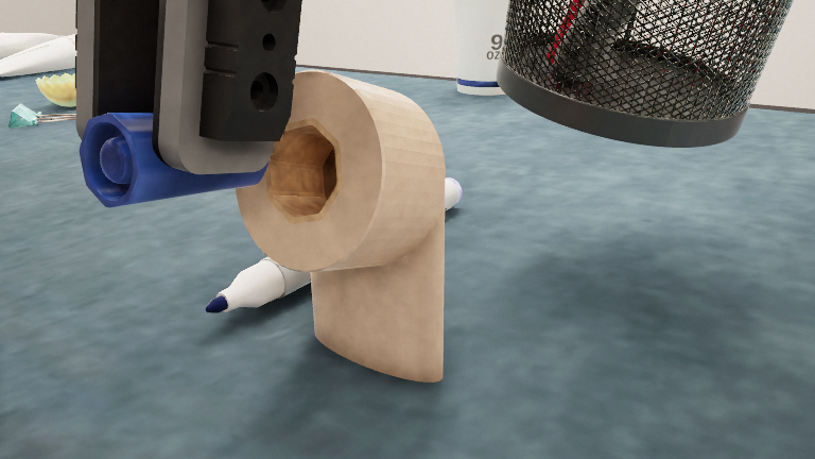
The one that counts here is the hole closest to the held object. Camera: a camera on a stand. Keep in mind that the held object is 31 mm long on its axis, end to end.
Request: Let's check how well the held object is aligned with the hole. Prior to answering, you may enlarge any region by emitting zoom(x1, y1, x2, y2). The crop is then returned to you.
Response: zoom(70, 0, 410, 340)
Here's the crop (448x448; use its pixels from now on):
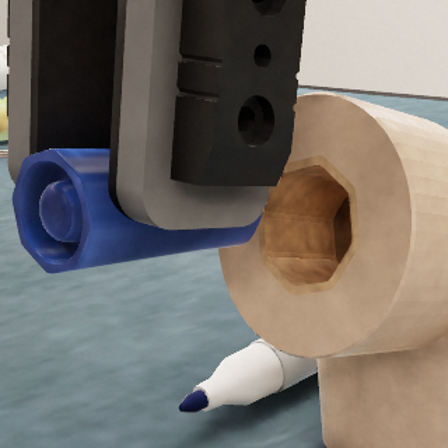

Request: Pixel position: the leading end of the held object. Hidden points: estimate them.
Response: (228, 199)

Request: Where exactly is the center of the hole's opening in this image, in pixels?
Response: (306, 226)

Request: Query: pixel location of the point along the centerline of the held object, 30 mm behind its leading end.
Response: (56, 212)

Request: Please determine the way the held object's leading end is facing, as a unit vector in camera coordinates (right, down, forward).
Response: [0.52, -0.16, 0.84]

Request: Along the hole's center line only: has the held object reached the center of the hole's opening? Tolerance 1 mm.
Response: no

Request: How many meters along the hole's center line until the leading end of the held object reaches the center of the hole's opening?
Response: 0.0151 m

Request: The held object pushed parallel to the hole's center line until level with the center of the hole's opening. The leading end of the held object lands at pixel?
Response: (295, 207)

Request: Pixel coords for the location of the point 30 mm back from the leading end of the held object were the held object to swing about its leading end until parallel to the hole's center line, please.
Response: (49, 178)

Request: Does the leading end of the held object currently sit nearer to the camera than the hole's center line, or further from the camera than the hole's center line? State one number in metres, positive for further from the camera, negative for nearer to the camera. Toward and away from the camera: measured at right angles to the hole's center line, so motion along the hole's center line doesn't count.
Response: 0.0029

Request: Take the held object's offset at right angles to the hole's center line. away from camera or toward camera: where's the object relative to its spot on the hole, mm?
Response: away from camera, 2.9 mm

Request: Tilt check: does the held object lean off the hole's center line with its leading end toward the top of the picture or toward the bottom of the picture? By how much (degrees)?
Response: up, 8°

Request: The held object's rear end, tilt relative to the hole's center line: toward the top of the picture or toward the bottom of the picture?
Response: down

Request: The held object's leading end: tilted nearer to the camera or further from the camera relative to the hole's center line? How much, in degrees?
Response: further, 3°

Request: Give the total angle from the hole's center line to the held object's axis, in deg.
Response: 9°
